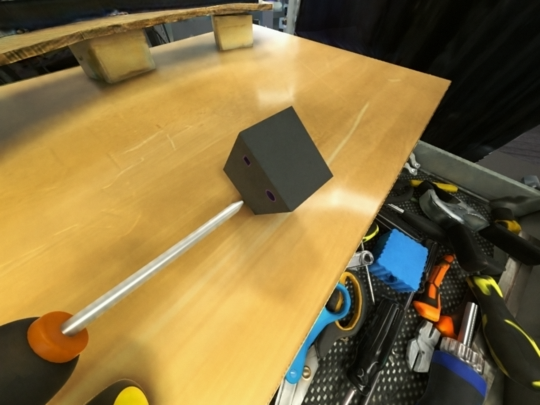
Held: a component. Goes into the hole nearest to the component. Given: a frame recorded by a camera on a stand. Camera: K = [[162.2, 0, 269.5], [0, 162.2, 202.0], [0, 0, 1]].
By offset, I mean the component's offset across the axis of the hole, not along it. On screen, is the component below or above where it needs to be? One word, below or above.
above
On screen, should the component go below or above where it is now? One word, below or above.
below
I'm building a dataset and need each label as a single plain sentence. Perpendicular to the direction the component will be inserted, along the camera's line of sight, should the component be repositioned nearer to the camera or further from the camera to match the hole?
It should be repositioned further from the camera.
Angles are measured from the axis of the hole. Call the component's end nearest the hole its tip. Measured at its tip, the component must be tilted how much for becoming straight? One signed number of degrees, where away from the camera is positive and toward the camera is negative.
-9°
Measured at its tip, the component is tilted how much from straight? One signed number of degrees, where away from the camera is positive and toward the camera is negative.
+9°
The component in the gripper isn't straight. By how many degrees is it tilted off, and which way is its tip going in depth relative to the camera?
9°, tip away from the camera
